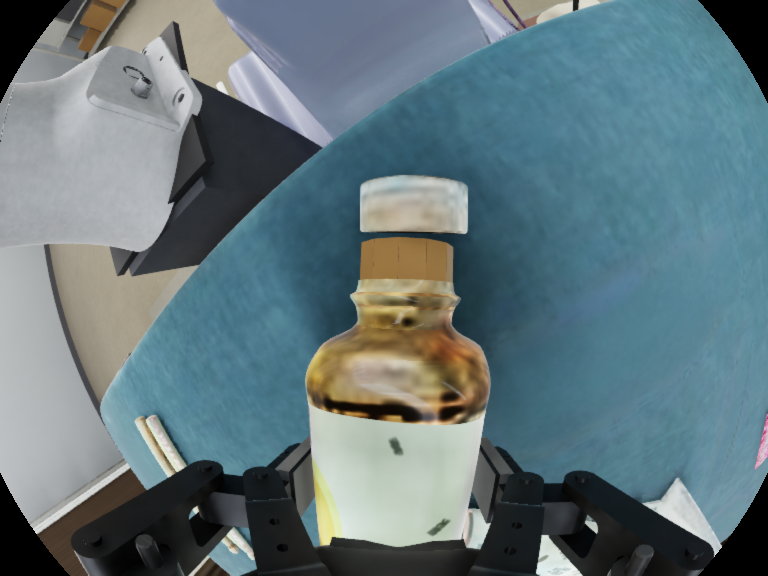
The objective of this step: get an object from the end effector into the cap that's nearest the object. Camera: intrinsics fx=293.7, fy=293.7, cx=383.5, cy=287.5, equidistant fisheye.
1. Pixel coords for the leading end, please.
(406,246)

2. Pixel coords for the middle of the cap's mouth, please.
(413,232)

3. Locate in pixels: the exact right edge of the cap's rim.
(461,233)

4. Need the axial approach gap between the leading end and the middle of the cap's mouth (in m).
0.0052 m

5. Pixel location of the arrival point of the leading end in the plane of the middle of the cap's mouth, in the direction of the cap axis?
(406,232)

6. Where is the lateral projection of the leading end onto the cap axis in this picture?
(413,246)

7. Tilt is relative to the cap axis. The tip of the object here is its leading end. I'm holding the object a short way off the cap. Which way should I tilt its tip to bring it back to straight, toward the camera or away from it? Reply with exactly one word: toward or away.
toward

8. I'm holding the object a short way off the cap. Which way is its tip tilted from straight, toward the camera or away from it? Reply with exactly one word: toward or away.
away

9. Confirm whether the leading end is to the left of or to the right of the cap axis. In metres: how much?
Left, 0.0025 m

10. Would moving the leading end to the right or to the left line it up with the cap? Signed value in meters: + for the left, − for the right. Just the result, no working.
-0.0025
